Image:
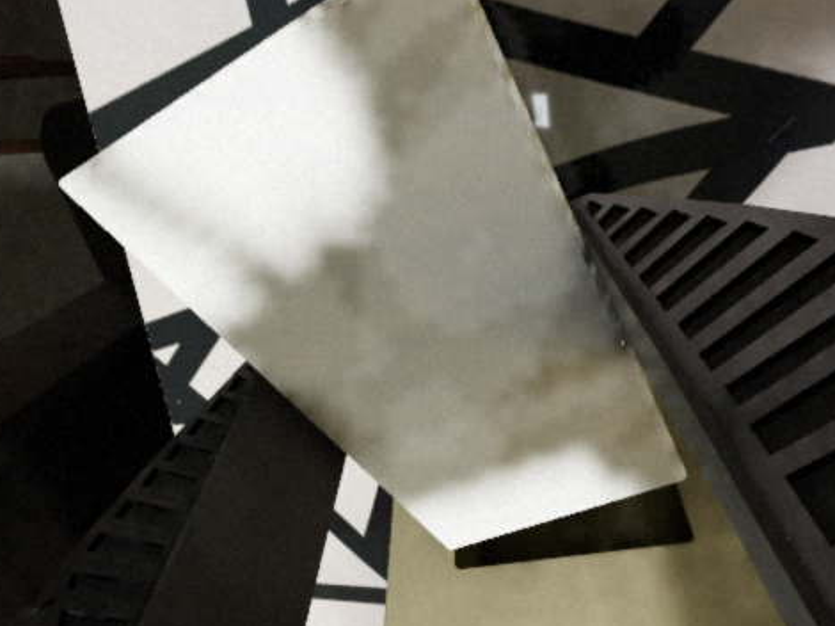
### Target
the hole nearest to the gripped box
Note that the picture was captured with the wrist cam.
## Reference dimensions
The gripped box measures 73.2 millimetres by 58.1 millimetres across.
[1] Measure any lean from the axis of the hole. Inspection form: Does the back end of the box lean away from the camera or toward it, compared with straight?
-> The back end leans 8° away from the camera.

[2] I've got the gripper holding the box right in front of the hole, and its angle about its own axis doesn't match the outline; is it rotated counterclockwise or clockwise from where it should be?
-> It's rotated 7° counterclockwise from where it should be.
